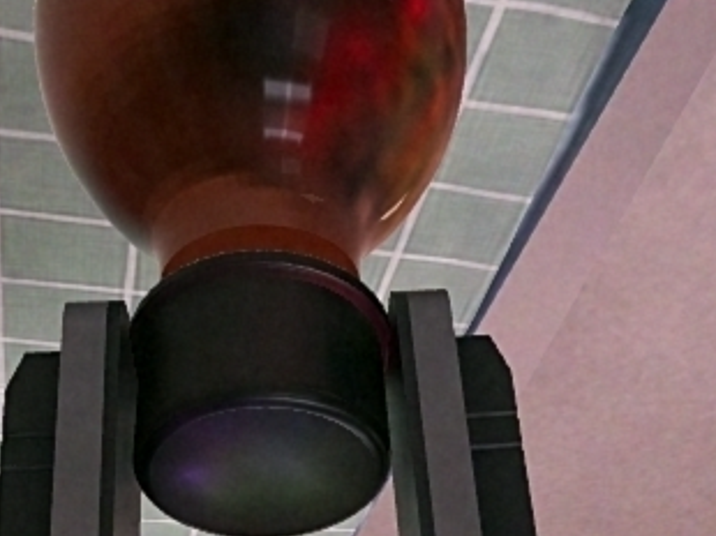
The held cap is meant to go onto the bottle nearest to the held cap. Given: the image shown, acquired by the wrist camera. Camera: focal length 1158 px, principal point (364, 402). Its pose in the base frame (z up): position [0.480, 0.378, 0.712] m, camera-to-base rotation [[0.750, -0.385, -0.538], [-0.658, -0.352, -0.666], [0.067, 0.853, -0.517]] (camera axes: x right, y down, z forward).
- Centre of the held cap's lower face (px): (262, 343)
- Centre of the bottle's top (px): (261, 289)
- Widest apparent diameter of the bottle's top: 202 px
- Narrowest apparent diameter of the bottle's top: 121 px
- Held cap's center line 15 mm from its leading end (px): (263, 436)
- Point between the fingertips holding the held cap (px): (262, 372)
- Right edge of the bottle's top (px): (361, 288)
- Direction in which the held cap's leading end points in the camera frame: [-0.06, -0.78, 0.62]
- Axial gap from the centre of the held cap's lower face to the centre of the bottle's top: 8.2 mm
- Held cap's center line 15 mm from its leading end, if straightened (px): (264, 445)
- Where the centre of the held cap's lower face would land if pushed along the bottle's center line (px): (260, 292)
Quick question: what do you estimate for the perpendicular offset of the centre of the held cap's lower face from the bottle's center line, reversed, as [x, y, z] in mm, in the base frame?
[0.4, 0.3, 0.0]
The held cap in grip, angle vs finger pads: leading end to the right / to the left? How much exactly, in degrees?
Right, 1°
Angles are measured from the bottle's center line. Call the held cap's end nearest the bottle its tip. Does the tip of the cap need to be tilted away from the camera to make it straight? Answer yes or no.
no
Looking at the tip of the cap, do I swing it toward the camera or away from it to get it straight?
Toward
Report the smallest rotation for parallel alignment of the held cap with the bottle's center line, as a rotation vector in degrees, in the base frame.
[6, -5, 0]
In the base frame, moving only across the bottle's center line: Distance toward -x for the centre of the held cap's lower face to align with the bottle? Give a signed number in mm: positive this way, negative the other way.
-0.4
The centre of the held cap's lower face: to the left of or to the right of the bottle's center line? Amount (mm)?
0.0 mm
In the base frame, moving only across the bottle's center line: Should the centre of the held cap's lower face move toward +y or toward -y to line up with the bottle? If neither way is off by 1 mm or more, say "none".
none
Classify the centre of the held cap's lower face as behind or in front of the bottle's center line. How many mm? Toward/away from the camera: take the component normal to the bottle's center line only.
Behind, 0.5 mm
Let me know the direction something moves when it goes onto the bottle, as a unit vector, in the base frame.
[0.00, 0.00, -1.00]
